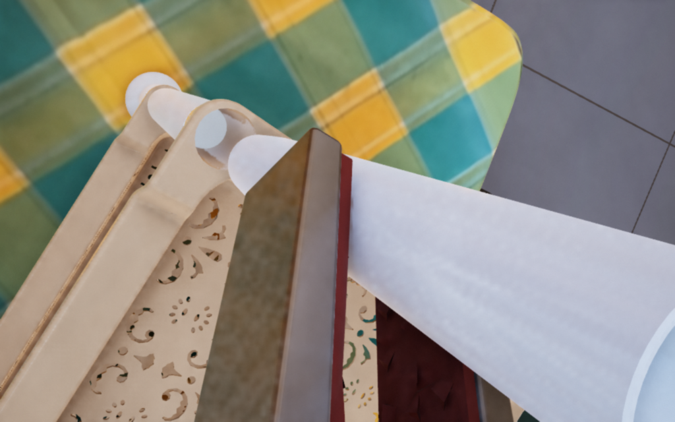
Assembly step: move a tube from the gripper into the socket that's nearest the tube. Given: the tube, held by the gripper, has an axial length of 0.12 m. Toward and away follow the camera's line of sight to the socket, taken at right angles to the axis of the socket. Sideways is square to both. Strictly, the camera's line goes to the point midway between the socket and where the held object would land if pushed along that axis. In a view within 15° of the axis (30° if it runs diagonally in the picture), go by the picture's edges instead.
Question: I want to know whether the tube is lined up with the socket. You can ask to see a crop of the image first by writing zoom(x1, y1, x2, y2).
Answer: zoom(180, 80, 360, 260)
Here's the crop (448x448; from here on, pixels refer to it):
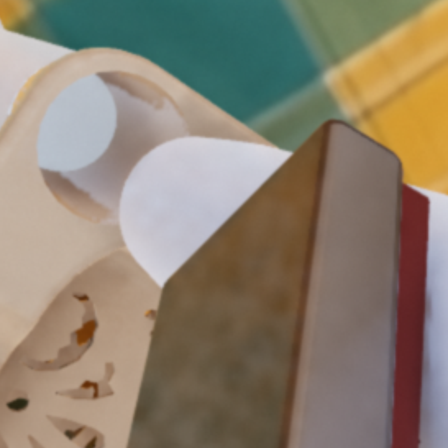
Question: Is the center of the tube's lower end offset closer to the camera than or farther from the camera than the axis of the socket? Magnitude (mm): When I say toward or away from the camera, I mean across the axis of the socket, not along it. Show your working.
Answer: Leading end at [192, 211], socket at [114, 149]
Gap along the axis ≈ 12.0 mm
Pushed straight in, it lands at [163, 193]
Its miss has a component of 64.3 px farther from the camera
Scale that way ≈ 9.19 px/mm
Offset = 64.3 / 9.19 = 7.0 mm
=> farther, 7.0 mm
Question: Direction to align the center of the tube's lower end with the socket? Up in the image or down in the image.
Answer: up
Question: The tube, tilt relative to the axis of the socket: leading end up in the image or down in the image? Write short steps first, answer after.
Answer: Leading end at [192, 211]
50 mm back along its center line: [381, 305]
If it were straight, that would be at [379, 326]
The difference has a component of 19.2 px up in the image
At about 14.2 px/mm, that's 19.2 / 14.2 = 1.4 mm
Its back end leans asin(1.4 / 50) = 2° that way, so its leading end points down in the image
=> down
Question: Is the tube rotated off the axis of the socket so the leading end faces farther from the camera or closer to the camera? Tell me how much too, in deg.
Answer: farther, 1°
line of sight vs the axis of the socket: 14°
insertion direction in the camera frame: [-0.39, -0.23, 0.89]
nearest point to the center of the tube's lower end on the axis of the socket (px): [141, 164]
